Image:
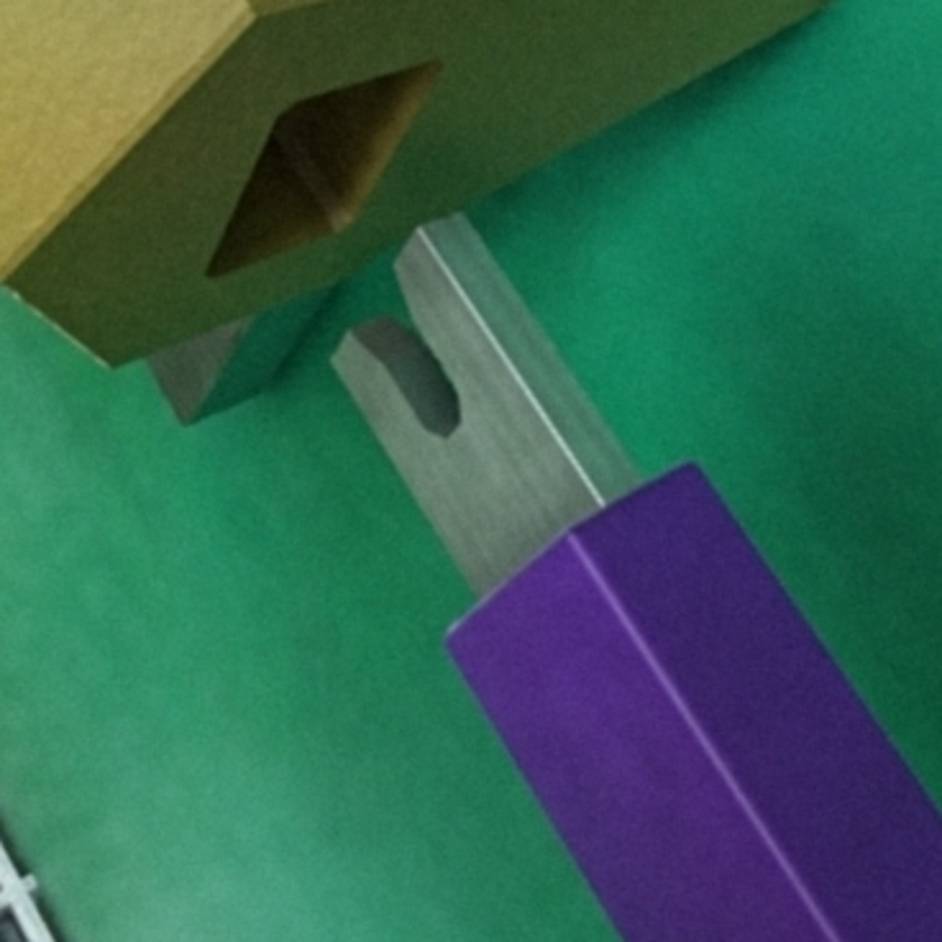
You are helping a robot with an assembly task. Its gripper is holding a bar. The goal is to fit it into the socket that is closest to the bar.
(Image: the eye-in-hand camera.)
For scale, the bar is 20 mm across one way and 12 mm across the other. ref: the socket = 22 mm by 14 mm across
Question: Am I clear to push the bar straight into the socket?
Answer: Yes. It's lined up and straight, so slide it straight in.
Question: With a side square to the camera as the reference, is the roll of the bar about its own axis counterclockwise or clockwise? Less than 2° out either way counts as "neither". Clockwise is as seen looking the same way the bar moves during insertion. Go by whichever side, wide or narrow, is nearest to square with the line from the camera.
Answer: clockwise
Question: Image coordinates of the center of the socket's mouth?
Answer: (319, 174)
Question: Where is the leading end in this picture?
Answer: (391, 288)
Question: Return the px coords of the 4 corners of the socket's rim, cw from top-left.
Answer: (282, 105), (451, 54), (348, 228), (199, 283)
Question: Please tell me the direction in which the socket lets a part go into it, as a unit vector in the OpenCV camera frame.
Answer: [-0.53, -0.80, 0.30]
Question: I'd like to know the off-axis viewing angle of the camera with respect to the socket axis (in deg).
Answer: 68
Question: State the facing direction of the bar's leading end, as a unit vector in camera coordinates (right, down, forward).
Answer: [-0.52, -0.79, 0.31]
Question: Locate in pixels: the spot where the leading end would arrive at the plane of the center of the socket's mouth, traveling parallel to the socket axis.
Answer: (317, 174)
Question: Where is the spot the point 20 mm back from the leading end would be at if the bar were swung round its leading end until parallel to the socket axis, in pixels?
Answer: (552, 535)
